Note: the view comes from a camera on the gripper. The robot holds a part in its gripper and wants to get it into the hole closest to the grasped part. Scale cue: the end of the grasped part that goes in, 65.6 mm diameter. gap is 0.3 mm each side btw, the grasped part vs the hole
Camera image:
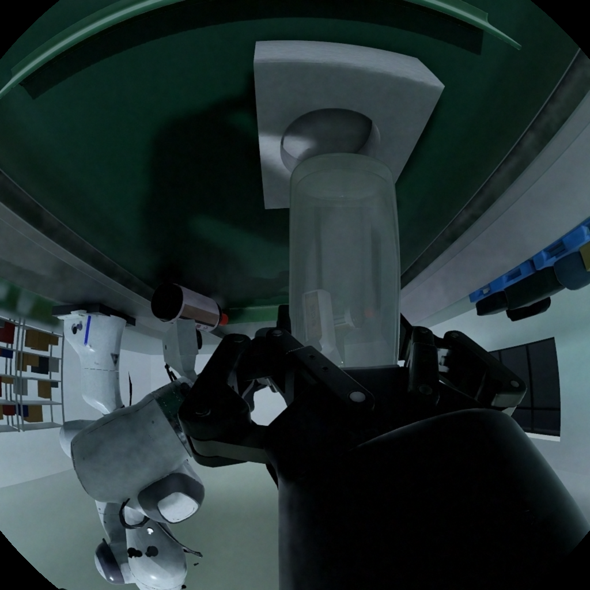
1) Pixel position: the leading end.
[341, 176]

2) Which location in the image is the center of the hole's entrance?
[330, 149]

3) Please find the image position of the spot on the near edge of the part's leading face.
[332, 150]

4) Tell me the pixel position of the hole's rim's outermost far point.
[339, 180]

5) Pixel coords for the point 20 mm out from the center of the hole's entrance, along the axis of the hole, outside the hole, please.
[335, 169]

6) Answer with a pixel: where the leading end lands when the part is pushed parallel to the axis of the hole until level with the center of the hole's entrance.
[336, 157]

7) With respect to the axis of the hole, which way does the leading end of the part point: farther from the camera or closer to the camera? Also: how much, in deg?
Closer, 16°

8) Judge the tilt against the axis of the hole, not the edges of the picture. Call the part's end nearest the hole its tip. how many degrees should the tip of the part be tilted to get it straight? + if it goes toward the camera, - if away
-16°

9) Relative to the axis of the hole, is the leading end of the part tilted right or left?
Right

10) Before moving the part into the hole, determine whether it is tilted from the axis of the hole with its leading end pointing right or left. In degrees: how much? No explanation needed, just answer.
Right, 9°

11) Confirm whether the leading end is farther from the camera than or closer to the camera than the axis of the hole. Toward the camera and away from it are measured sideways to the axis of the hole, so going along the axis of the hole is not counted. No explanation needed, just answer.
Farther
